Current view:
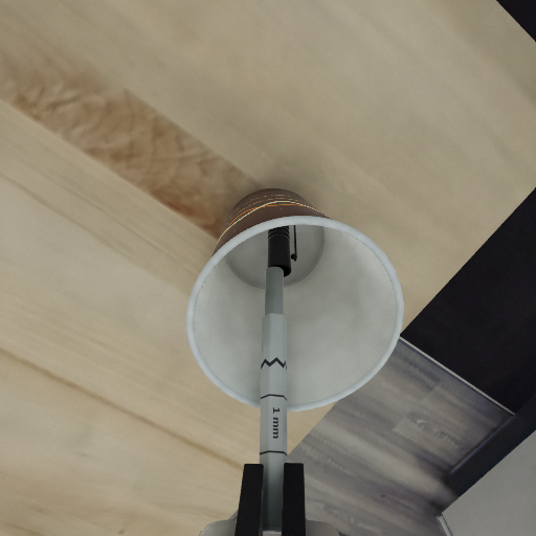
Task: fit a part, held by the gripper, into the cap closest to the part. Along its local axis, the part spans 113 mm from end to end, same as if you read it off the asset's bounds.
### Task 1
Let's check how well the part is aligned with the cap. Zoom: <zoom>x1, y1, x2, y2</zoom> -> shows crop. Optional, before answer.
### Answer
<zoom>220, 240, 330, 350</zoom>
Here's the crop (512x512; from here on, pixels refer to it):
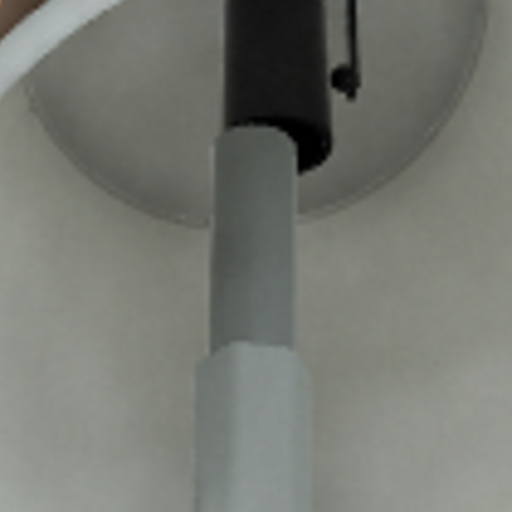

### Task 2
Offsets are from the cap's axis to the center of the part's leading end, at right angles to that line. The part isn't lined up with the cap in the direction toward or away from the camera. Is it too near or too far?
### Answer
Too near

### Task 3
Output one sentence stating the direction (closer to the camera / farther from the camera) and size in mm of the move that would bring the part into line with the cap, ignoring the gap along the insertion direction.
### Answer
Move it 3.1 mm farther from the camera.

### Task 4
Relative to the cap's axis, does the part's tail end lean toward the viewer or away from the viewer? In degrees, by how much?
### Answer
0°
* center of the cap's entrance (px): (276, 146)
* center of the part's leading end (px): (253, 148)
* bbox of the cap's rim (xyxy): [229, 119, 323, 173]
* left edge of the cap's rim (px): (228, 147)
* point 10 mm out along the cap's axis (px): (278, 224)
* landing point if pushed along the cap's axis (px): (253, 130)
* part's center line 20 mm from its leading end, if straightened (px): (255, 310)
